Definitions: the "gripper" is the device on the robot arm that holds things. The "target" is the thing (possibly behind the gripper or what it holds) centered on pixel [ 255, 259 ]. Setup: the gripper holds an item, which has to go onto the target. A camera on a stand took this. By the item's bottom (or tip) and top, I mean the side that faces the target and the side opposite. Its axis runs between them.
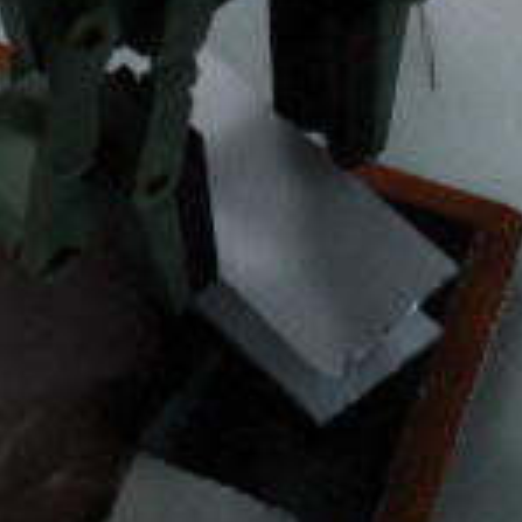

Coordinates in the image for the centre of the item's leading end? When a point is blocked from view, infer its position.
[261, 205]
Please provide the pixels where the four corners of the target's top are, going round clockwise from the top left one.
[78, 195], [201, 125], [445, 328], [320, 422]
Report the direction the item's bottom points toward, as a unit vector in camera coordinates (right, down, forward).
[0.07, 0.59, 0.81]
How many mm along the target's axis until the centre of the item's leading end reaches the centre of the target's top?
17.5 mm
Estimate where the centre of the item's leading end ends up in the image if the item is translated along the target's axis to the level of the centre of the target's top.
[254, 261]
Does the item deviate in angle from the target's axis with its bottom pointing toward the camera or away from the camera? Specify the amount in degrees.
away, 11.7 degrees
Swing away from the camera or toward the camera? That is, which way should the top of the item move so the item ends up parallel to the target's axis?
away
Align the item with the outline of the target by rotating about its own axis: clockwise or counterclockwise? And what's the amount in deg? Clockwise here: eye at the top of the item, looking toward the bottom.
counterclockwise, 0.6 degrees
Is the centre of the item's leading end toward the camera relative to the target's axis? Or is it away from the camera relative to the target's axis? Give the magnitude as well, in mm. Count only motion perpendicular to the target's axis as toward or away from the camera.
toward, 0.6 mm
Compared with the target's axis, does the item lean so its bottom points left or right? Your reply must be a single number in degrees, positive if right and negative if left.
+6.1
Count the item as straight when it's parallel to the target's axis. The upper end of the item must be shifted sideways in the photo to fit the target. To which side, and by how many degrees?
Right, 6.1°
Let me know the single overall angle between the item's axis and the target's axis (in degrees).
13.2 degrees
